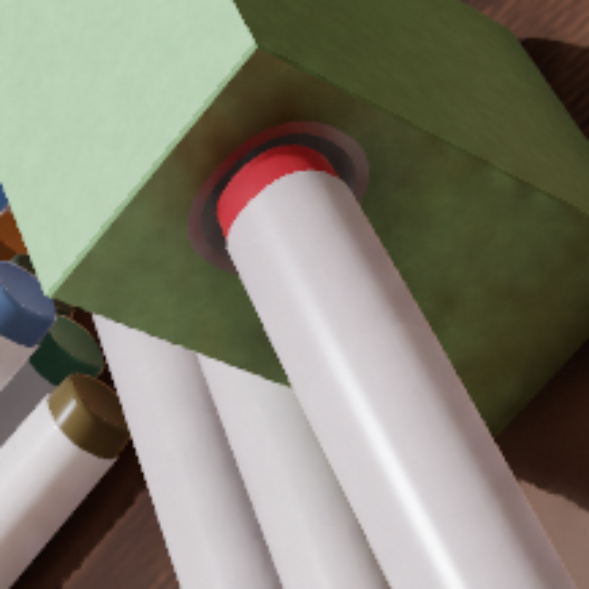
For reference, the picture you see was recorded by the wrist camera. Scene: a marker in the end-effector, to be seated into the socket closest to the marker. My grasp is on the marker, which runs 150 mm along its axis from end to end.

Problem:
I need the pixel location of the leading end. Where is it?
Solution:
(271, 187)
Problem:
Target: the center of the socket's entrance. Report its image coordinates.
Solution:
(279, 200)
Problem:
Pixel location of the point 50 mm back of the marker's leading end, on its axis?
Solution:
(444, 514)
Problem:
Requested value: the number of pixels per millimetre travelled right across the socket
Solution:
8.6
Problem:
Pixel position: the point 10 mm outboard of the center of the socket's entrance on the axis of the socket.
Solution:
(307, 253)
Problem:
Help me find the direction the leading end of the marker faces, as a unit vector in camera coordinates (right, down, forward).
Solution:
[-0.43, -0.68, 0.59]
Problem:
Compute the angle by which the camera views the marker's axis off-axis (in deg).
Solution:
49°
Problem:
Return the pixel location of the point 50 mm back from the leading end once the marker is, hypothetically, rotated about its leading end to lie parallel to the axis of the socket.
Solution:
(429, 490)
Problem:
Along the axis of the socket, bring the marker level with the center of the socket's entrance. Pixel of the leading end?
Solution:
(266, 178)
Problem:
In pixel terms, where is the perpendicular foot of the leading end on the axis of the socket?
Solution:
(284, 209)
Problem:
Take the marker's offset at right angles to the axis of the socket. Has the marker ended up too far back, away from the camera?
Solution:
No
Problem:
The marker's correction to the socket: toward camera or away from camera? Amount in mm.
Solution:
Away from camera, 4.0 mm.
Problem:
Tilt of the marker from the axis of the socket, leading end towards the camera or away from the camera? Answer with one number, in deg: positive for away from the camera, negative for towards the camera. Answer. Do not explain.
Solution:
-6
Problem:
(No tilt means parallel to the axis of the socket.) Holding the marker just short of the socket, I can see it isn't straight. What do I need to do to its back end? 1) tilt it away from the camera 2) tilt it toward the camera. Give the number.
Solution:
2
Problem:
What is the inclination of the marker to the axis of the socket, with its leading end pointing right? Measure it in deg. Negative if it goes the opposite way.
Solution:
0
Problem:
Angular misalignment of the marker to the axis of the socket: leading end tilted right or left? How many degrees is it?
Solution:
0°
